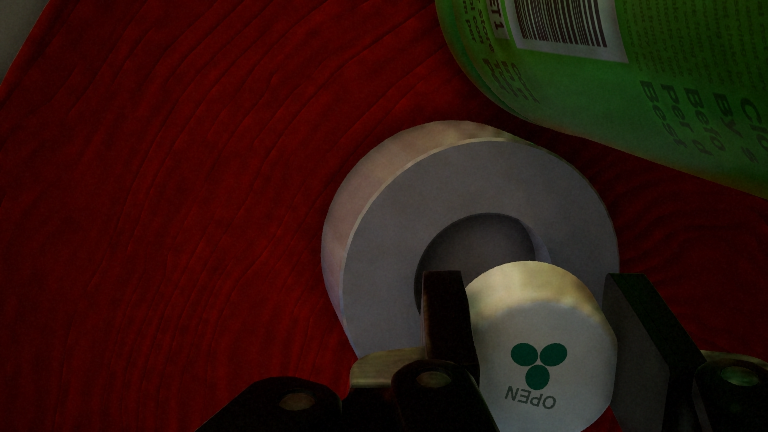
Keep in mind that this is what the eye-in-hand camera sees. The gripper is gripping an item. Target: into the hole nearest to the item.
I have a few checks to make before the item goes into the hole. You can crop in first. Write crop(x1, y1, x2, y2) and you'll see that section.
crop(340, 122, 650, 432)
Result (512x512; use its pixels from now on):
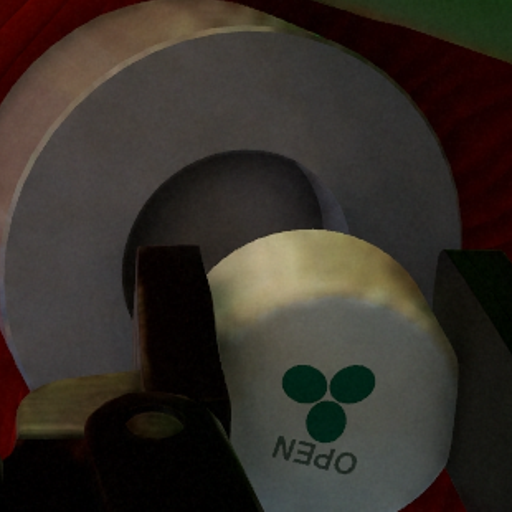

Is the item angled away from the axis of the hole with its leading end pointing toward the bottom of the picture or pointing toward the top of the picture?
Up

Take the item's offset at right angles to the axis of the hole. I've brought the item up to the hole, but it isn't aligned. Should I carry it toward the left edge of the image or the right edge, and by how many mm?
The left edge, 1 mm

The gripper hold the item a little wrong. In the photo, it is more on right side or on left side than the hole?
Right side

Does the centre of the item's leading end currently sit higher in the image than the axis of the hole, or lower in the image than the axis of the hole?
Lower

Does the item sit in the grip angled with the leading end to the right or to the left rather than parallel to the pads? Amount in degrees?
0°

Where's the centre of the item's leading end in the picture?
(302, 346)

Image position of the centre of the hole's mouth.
(238, 266)

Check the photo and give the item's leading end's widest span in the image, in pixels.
258 px

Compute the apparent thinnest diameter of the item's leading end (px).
233 px

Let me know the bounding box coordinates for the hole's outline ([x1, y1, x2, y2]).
[122, 149, 350, 378]

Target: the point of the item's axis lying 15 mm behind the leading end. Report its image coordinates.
(323, 404)

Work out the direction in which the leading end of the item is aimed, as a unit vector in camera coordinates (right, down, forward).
[-0.01, -0.30, 0.95]

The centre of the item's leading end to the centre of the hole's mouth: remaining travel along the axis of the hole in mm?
23 mm

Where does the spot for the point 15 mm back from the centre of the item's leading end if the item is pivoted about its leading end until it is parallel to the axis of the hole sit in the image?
(349, 394)

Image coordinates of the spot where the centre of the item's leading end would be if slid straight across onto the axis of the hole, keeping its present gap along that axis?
(297, 323)

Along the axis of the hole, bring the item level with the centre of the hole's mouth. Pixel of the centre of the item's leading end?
(243, 287)
